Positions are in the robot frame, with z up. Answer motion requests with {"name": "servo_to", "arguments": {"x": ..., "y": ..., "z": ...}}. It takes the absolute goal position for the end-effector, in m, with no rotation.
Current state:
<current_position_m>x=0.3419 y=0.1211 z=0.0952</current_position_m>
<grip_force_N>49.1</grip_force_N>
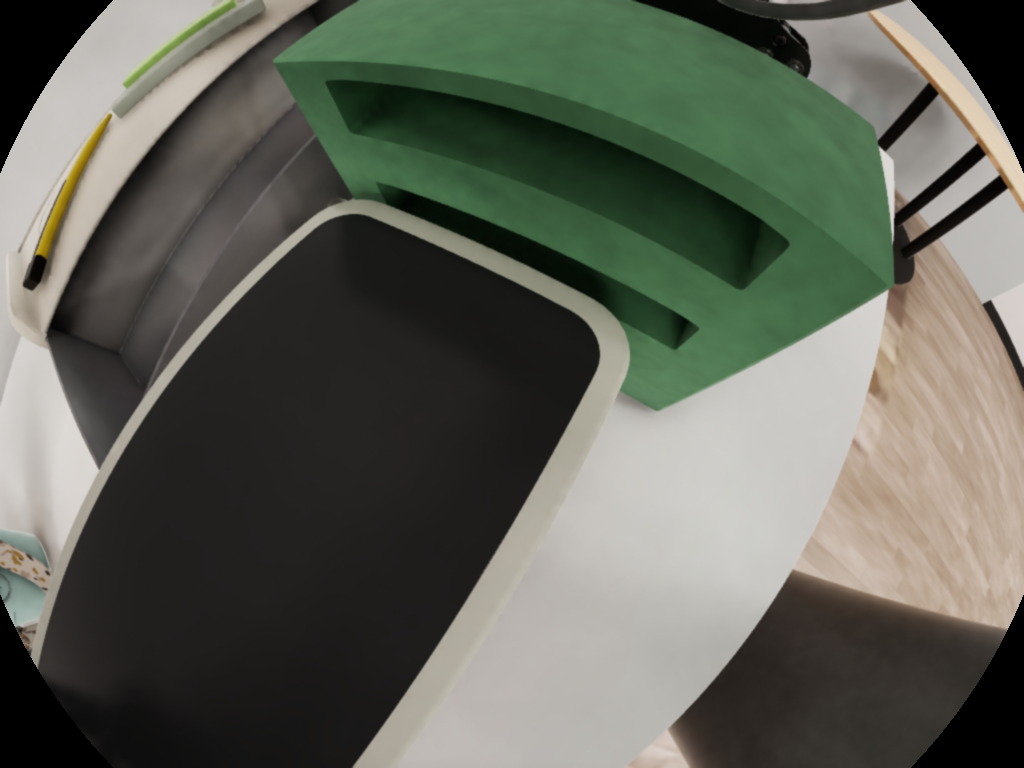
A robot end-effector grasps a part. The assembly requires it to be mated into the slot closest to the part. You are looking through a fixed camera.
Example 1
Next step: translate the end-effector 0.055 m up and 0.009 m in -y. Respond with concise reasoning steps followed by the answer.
Now at x=0.3419 y=0.1211 z=0.0952
Move by x=0.0000 y=-0.0090 z=0.0550
x: 0.3419 + 0.0000 = 0.3419
y: 0.1211 - 0.0090 = 0.1121
z: 0.0952 + 0.0550 = 0.1502
Answer: {"name": "servo_to", "arguments": {"x": 0.3419, "y": 0.1121, "z": 0.1502}}
